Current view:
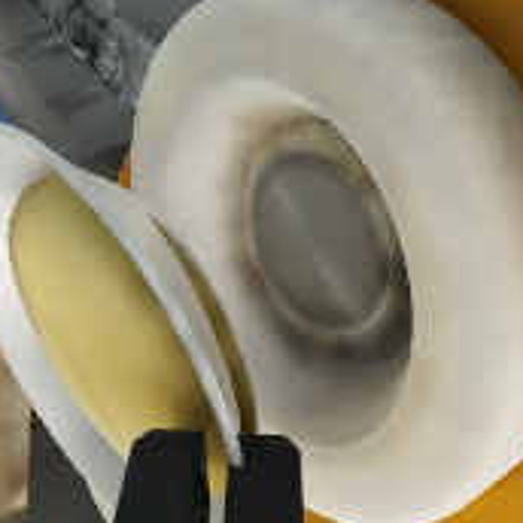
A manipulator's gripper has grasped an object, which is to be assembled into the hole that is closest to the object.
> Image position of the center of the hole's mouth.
(262, 267)

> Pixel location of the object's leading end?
(144, 309)

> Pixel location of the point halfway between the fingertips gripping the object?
(223, 427)

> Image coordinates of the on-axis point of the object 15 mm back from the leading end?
(69, 355)

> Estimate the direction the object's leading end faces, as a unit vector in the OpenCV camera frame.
[0.72, -0.40, 0.57]

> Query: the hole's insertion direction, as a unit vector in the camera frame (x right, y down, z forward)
[0.81, -0.21, 0.54]

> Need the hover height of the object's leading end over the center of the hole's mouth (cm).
2.65 cm

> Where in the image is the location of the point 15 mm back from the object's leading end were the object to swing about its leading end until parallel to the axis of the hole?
(61, 337)

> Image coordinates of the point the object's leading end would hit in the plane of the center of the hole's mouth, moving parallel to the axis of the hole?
(265, 268)

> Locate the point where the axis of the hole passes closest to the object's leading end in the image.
(142, 308)

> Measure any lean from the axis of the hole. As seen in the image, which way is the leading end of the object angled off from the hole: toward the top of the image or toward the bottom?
top

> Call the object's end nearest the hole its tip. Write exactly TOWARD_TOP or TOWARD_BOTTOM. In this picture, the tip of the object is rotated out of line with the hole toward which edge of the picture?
TOWARD_TOP
